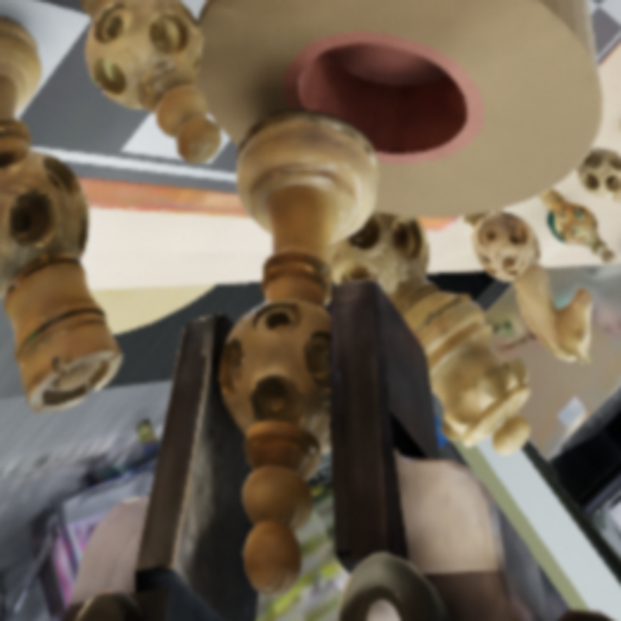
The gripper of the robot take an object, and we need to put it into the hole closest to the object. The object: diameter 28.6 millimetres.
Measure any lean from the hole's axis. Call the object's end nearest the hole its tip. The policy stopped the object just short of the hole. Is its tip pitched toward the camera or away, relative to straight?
Its tip is pitched away from the camera.
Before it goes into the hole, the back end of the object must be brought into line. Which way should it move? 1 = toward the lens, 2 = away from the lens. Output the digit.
2
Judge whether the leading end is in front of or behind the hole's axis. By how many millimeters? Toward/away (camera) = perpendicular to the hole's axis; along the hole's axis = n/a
behind, 11.2 mm
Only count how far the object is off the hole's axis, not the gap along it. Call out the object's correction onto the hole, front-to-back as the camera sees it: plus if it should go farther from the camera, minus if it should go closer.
-11.2 mm
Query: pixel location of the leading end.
(307,159)
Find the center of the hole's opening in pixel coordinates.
(380,101)
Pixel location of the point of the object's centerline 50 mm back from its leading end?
(284,429)
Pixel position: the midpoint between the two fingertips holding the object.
(304,327)
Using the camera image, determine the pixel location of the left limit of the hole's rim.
(298,83)
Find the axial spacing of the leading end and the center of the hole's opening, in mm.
9.3 mm
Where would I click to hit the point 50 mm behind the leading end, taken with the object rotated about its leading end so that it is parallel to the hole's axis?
(247,439)
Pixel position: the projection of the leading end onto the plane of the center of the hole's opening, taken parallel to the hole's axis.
(315,122)
